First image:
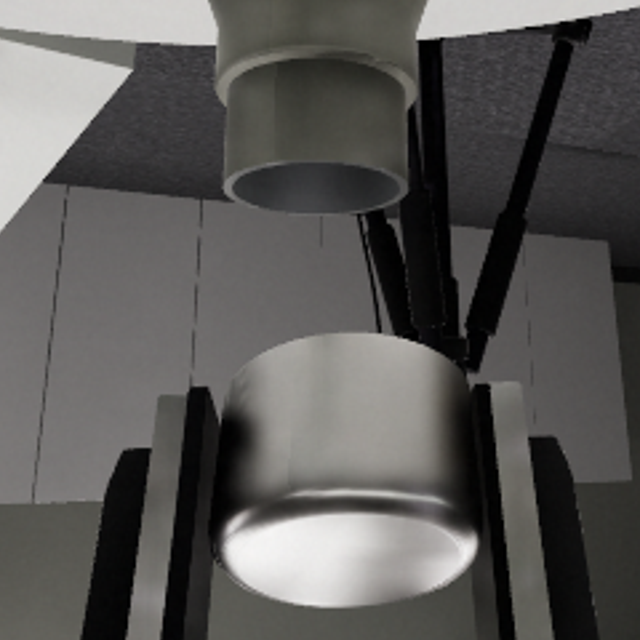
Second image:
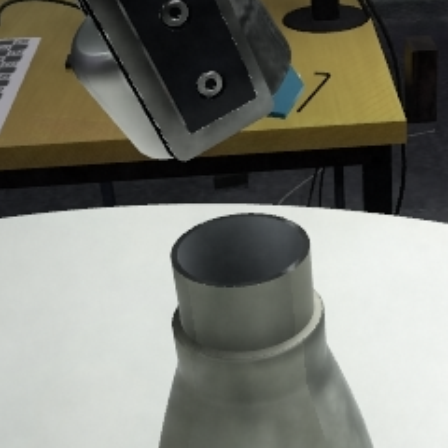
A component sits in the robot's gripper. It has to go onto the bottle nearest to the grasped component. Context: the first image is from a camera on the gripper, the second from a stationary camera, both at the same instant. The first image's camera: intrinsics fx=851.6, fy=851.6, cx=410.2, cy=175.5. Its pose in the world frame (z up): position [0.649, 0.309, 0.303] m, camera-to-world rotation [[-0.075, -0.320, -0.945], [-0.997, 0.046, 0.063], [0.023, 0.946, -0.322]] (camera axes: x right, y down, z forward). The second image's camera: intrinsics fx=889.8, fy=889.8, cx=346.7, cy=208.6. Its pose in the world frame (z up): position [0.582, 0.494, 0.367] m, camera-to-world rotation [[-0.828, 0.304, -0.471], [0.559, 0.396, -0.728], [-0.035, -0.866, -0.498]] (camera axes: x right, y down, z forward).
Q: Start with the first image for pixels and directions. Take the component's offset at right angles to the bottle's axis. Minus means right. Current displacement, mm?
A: -5.6 mm
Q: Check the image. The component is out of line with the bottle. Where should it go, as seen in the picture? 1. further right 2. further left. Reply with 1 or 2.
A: 2
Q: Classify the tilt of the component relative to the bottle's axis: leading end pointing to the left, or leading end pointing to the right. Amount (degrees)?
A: 0 degrees
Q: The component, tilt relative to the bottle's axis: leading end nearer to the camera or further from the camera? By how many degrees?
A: 28 degrees further
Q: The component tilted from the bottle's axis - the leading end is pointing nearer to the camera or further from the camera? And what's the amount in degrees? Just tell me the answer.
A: 28 degrees further
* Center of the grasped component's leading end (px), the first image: (349, 397)
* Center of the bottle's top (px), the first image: (316, 190)
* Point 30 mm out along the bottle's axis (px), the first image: (314, 366)
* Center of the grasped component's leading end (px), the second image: (215, 97)
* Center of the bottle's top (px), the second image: (240, 247)
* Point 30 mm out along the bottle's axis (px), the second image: (227, 128)
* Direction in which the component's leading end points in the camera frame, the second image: [0.45, 0.66, 0.61]
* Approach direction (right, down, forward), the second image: [0.03, 0.87, 0.50]
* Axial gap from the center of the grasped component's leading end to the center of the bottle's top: 35.1 mm
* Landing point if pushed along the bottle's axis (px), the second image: (231, 236)
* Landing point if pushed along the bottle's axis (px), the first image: (349, 190)
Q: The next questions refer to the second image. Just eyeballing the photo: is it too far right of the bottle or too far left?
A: It's too far left.
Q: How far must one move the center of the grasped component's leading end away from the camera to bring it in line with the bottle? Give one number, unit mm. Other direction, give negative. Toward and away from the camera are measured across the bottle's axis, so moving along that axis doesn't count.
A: -5.3
